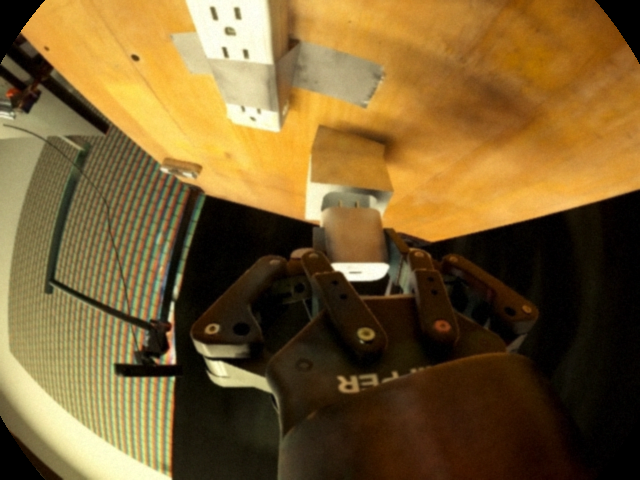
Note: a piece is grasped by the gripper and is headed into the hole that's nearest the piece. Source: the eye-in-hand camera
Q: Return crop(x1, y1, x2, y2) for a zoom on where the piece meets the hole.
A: crop(250, 130, 420, 300)
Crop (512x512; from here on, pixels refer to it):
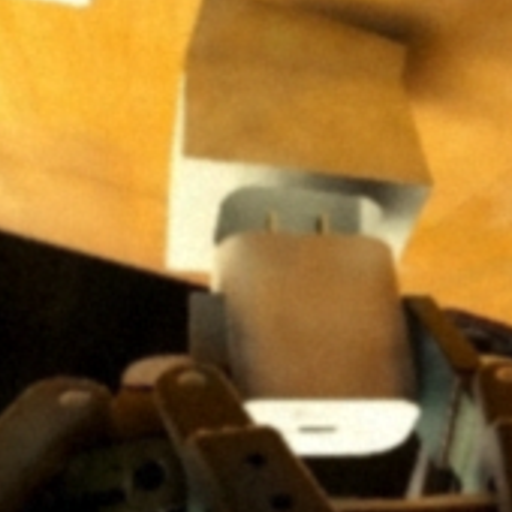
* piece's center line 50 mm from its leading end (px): (314, 397)

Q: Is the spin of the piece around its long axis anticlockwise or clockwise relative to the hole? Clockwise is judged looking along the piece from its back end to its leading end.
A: anticlockwise
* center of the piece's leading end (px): (295, 216)
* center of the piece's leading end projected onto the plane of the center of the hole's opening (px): (294, 204)

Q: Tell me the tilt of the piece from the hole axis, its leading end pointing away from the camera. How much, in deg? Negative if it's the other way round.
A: -5.2

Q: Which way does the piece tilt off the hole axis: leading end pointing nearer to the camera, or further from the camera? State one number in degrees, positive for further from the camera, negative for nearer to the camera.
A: -5.2

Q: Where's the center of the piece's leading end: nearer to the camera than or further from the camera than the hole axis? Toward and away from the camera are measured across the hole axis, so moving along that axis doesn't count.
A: nearer
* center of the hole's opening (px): (297, 229)
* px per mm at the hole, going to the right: 3.8
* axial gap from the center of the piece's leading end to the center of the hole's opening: 0.0041 m
